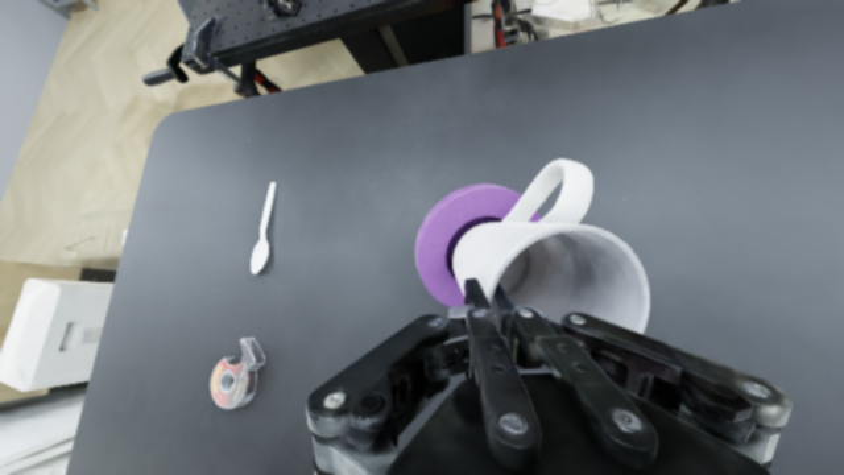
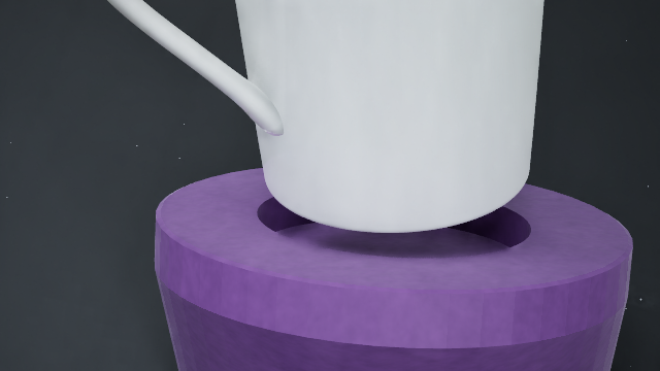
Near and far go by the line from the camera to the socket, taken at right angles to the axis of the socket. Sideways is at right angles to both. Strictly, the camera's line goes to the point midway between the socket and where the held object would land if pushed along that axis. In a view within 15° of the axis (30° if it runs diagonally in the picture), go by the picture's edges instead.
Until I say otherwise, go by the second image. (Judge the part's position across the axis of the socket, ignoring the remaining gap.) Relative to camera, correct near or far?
Near
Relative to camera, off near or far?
Far
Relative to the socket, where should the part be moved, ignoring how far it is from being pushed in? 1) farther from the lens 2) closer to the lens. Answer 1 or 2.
2
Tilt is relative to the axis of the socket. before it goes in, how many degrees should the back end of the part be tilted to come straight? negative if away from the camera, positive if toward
-13°
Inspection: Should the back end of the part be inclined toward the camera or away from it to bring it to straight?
The back end should be inclined 13° away from the camera.
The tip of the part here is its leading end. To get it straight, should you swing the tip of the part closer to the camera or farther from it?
closer
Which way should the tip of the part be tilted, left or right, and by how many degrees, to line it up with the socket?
Left, 5 degrees
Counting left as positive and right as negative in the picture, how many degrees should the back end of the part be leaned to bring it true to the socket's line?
-5°
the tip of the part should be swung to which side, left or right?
left
